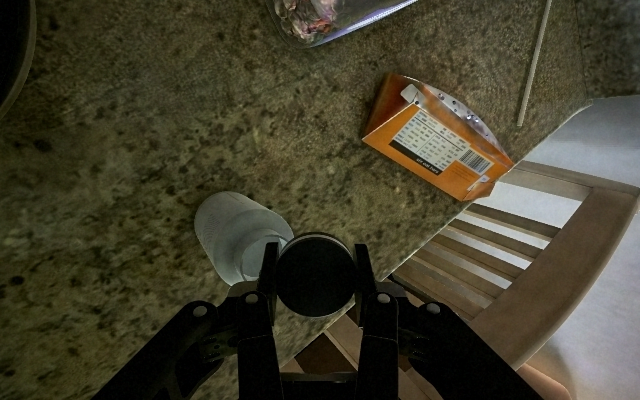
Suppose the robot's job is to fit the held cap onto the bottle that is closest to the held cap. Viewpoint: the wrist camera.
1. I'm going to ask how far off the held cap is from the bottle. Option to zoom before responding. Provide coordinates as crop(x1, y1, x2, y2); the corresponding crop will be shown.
crop(150, 160, 360, 370)
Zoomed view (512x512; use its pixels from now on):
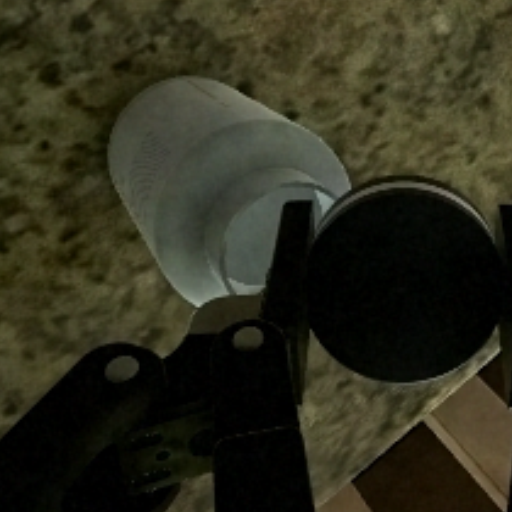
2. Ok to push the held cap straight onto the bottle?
Not yet. Tilt the held cap's back end 27° right, pivoting on its leading end. Shift the held cap 17.9 mm left. Then push it straight on.
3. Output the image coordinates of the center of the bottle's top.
(290, 250)
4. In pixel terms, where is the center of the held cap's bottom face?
(403, 264)
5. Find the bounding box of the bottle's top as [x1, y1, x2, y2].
[219, 181, 354, 318]
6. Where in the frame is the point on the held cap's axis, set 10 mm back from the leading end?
(403, 284)
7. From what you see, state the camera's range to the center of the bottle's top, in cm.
18.6 cm
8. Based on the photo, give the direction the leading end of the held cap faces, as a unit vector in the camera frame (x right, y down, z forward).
[-0.02, -0.19, 0.98]
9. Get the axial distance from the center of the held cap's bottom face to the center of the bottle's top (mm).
20.3 mm
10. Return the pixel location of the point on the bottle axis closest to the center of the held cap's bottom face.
(324, 283)
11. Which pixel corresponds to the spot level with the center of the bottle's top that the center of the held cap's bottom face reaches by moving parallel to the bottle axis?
(363, 234)
